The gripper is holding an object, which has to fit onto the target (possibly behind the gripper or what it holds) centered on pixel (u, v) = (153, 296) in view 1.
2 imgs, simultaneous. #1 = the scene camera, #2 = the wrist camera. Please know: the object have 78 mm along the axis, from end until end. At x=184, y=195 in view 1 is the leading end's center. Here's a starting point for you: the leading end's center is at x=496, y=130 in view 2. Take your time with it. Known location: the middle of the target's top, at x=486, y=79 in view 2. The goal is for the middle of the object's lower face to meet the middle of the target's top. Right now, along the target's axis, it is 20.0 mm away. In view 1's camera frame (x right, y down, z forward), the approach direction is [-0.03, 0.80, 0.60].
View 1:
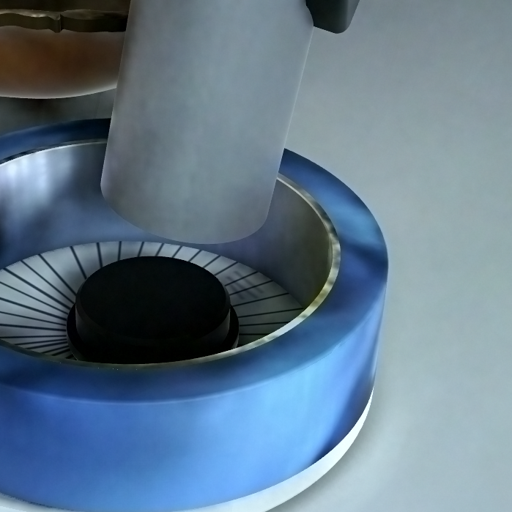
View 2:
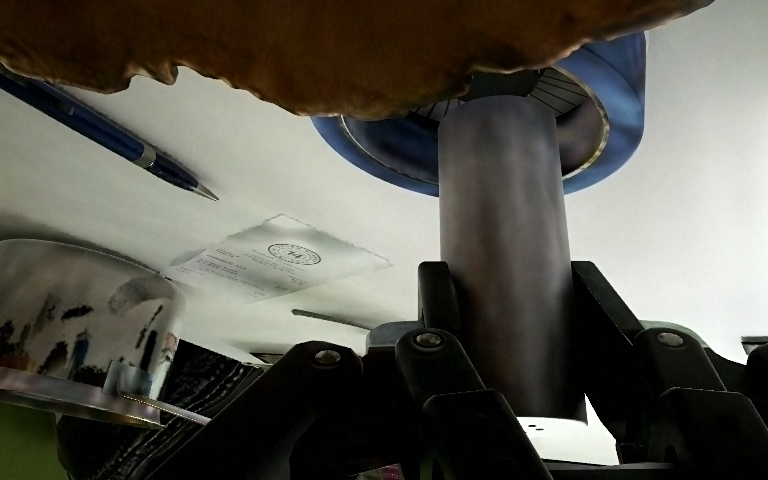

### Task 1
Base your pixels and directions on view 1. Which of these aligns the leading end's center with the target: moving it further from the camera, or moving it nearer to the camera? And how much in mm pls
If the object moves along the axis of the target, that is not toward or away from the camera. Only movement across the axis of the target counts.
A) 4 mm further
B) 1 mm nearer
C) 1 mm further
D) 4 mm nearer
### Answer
D
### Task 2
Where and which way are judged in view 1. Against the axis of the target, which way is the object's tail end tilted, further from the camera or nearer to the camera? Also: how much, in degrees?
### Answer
nearer, 1°
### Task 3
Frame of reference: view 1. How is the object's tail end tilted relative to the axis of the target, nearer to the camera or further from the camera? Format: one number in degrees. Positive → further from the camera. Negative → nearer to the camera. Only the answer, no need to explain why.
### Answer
-1
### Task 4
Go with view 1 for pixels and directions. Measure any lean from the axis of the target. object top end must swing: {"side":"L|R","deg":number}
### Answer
{"side":"L","deg":9}
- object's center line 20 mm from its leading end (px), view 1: x=204, y=100
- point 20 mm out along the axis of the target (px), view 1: x=154, y=206
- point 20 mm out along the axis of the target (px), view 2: x=478, y=138
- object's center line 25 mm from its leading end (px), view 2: x=501, y=213
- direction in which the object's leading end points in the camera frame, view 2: [0.01, -0.91, 0.41]
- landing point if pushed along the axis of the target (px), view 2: x=503, y=69
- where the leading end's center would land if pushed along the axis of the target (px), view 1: x=182, y=284
